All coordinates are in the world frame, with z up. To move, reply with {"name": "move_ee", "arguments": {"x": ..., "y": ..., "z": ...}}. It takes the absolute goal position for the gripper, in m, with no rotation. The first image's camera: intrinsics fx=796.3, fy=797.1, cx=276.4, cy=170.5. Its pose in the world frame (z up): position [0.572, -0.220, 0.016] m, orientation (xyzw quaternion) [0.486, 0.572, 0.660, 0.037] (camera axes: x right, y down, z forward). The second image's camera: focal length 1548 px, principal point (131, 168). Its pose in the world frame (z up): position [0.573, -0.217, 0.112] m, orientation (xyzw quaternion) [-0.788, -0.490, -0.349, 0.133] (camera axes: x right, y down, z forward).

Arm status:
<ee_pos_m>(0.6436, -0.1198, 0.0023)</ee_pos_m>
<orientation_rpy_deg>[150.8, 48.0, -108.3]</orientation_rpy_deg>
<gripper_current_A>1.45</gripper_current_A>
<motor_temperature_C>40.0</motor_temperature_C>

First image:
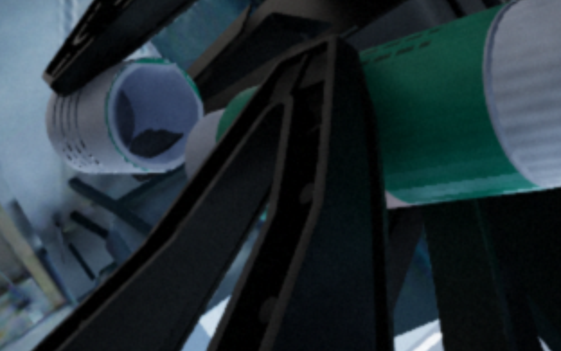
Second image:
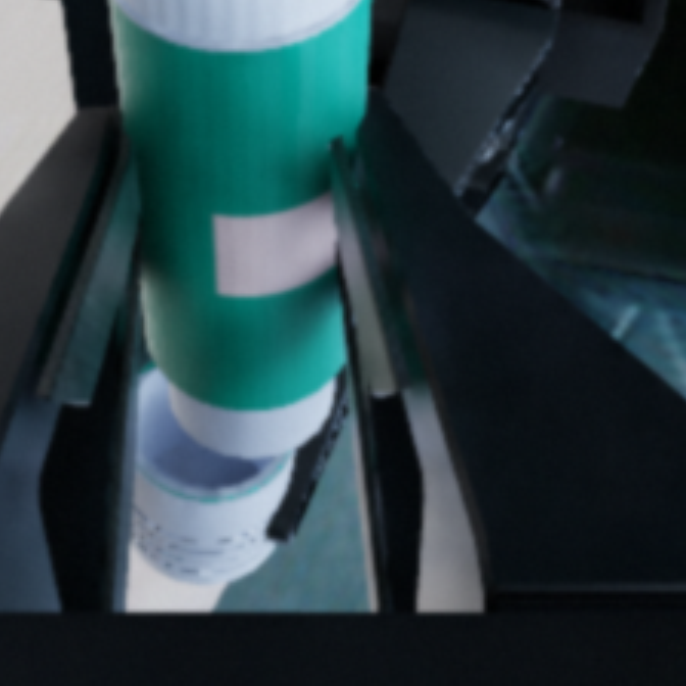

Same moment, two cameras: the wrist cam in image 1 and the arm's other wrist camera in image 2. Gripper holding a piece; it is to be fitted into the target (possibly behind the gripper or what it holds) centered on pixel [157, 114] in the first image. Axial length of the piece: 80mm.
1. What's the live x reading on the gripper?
0.6436 m
